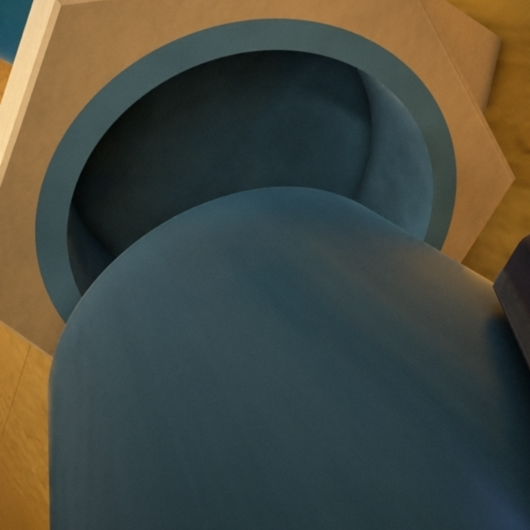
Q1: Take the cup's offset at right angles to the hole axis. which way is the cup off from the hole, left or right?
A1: left
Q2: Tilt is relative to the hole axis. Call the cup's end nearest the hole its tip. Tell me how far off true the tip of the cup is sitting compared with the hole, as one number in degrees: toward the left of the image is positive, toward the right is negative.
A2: 9°
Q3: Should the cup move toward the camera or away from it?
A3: toward
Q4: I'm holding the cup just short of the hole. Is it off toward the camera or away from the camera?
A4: It's off away from the camera.
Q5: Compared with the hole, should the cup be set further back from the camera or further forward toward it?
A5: Further forward
